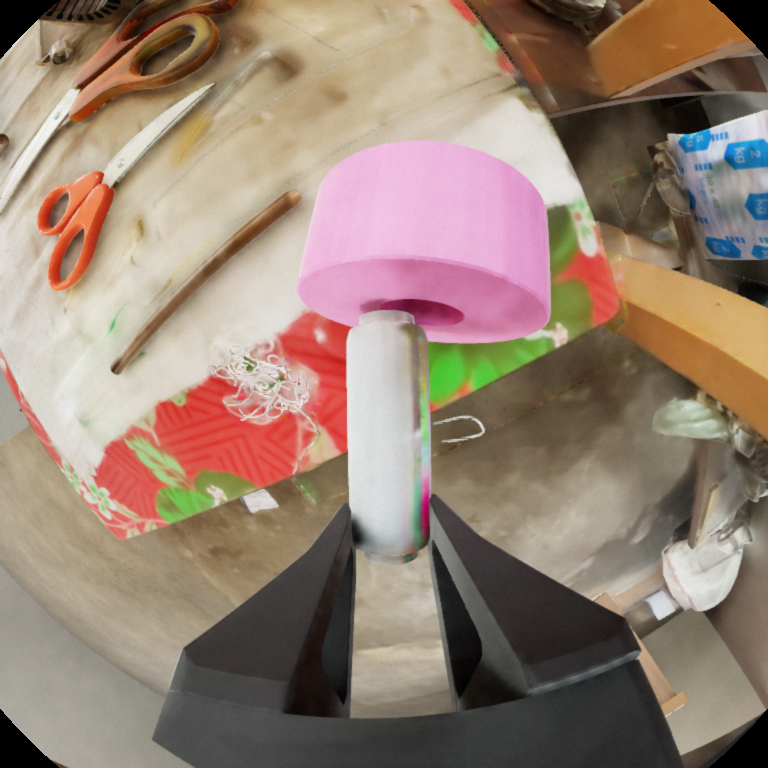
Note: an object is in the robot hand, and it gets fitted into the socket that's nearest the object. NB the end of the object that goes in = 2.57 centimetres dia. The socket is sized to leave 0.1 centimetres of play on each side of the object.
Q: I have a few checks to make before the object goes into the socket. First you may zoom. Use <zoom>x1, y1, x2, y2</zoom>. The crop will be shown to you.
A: <zoom>170, 220, 570, 620</zoom>
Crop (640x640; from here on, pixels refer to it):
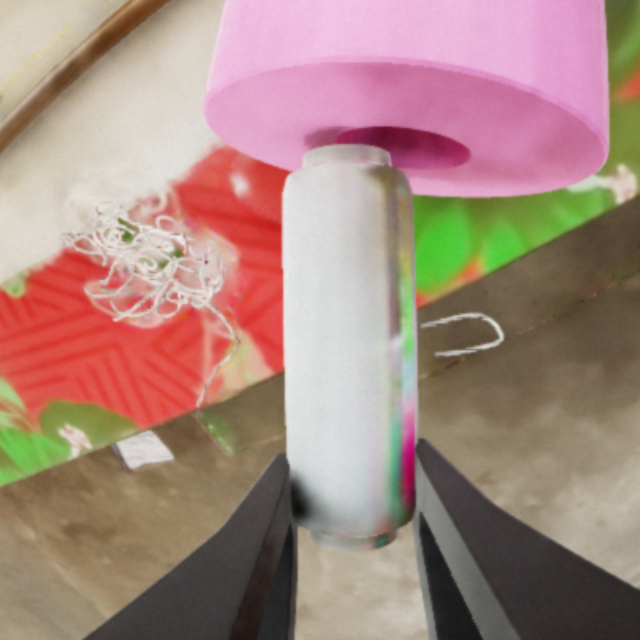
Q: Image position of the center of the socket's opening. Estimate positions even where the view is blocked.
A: (403, 150)
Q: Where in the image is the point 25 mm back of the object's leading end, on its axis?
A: (349, 281)
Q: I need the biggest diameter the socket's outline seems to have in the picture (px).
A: 137 px
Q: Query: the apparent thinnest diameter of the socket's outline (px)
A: 40 px
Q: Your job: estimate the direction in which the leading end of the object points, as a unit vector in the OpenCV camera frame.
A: [-0.02, -1.00, 0.10]
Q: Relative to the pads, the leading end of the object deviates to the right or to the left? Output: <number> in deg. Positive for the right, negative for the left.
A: +1
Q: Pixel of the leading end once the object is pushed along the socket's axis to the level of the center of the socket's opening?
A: (348, 144)
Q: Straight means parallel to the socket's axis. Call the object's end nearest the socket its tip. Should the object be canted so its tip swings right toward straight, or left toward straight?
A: Right
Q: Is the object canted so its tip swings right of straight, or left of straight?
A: Left
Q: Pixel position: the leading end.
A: (346, 157)
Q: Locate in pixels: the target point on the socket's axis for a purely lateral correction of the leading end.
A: (401, 163)
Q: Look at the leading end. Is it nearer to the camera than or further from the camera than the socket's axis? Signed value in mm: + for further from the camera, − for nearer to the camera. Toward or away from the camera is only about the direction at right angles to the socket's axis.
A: +0.6
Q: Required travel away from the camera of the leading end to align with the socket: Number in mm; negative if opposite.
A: -0.6
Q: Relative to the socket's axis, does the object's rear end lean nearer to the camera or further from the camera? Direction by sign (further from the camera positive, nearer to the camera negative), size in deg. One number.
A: -1
